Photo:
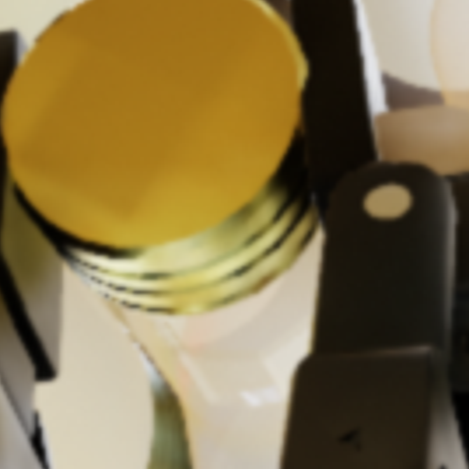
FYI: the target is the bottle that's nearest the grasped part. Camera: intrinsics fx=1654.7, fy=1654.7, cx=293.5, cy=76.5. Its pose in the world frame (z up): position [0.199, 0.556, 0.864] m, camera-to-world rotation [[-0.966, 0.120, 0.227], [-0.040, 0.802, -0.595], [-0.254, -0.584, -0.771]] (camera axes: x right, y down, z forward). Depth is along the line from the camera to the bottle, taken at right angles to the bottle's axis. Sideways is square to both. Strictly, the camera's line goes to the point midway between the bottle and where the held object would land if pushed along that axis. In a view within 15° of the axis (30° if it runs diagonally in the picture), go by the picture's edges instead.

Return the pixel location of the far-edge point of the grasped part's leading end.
[128, 66]
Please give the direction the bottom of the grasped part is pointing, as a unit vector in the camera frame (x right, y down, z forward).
[0.18, 0.47, 0.87]
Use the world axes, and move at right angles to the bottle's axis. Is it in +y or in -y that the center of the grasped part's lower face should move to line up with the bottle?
-y
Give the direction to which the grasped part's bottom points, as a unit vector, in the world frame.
[0.08, -0.15, -0.99]
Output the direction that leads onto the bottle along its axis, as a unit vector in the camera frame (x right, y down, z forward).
[0.25, 0.58, 0.77]
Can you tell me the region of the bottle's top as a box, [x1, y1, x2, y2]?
[117, 154, 363, 374]
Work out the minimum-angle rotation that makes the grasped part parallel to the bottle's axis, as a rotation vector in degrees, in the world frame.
[8, 5, 0]
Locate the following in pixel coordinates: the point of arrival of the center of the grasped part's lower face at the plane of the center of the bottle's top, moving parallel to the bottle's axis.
[243, 272]
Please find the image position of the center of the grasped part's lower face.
[189, 175]
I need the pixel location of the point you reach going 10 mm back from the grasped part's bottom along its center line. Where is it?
[168, 137]
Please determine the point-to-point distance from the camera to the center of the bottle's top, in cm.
21.1 cm
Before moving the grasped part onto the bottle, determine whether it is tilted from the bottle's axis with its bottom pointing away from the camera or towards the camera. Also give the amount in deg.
10° away
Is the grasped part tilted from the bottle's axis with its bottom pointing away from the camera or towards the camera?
Away
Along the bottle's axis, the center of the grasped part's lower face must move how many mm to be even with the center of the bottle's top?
22.6 mm
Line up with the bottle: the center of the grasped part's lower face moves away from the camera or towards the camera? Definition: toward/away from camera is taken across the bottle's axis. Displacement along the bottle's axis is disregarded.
Away
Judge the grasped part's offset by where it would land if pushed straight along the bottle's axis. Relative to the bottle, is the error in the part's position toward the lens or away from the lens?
Toward the lens
